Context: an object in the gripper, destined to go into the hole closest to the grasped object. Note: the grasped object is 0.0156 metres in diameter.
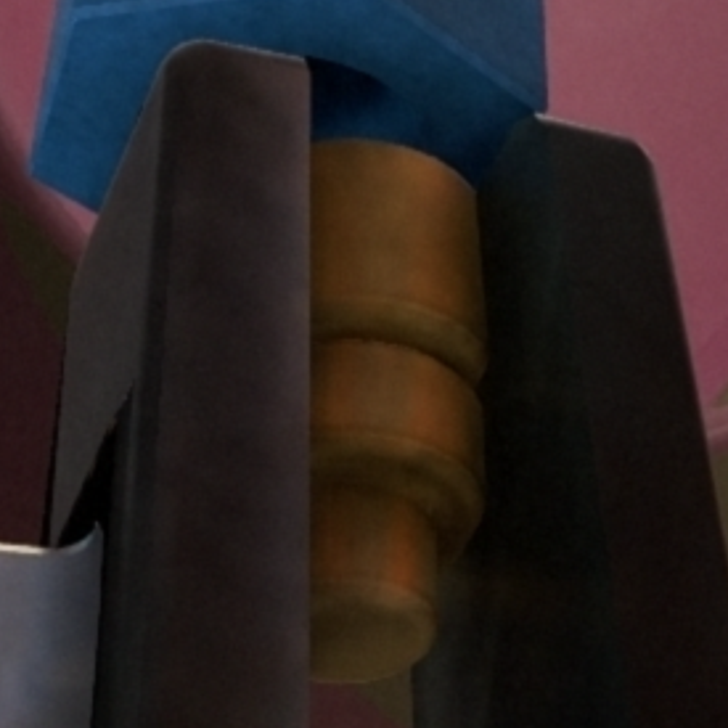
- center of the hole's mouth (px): (280, 147)
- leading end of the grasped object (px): (346, 233)
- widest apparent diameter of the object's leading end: 284 px
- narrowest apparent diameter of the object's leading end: 191 px
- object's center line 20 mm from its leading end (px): (345, 560)
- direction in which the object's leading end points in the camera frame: [-0.01, -0.68, 0.73]
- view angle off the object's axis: 49°
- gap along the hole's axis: 5.5 mm
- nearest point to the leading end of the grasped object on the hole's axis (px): (274, 230)
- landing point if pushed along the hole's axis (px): (350, 150)
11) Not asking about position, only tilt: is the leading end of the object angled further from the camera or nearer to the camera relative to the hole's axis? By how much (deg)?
further, 8°
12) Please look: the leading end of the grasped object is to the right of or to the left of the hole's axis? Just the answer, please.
right
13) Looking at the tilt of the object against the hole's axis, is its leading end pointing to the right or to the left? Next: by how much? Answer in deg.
left, 1°
